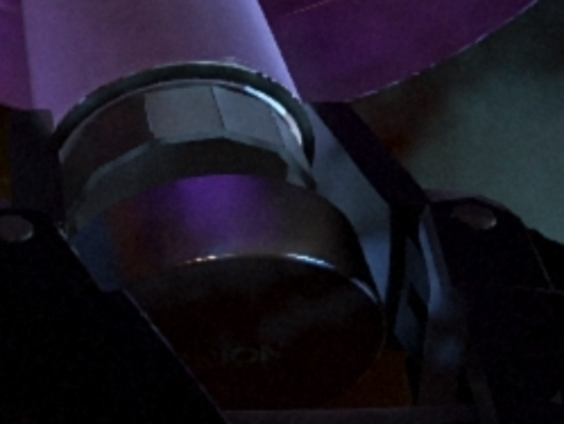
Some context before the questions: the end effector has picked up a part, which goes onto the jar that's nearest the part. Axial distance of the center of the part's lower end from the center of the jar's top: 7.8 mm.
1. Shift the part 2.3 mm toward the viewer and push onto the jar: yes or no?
Yes. It's already straight, so go ahead.
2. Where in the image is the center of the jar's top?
(191, 221)
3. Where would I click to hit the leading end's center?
(204, 275)
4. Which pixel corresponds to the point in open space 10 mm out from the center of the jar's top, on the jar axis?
(206, 277)
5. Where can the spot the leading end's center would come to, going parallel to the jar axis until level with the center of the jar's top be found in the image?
(193, 231)
